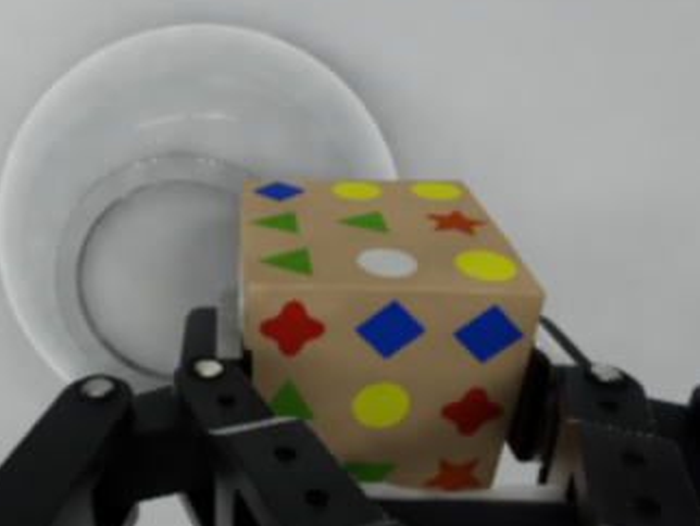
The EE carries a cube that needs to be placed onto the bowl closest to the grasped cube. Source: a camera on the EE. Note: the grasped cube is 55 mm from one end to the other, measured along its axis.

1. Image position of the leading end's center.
(341,274)
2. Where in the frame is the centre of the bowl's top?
(180,286)
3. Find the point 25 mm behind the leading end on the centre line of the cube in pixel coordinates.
(356,325)
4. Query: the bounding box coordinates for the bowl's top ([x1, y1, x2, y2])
[52, 156, 310, 402]
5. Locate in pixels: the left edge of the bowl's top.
(53,289)
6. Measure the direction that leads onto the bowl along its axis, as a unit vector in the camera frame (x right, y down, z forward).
[0.06, -0.31, 0.95]
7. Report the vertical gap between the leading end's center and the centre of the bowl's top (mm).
9.6 mm
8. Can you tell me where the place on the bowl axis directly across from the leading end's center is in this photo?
(177,296)
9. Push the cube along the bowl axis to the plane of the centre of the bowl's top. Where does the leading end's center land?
(336,265)
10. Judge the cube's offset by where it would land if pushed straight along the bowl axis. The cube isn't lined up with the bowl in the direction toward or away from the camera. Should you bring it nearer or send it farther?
Farther
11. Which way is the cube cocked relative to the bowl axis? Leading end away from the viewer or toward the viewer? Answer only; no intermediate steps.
toward
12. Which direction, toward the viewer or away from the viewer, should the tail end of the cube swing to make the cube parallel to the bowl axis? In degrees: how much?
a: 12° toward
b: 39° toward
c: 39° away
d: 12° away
a
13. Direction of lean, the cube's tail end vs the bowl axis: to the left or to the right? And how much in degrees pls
right, 1°
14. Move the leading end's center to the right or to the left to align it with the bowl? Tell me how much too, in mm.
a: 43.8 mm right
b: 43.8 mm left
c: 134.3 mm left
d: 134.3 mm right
b
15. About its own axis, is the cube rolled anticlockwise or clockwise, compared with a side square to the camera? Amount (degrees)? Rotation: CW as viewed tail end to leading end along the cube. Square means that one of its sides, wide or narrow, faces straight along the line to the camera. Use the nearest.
clockwise, 19°
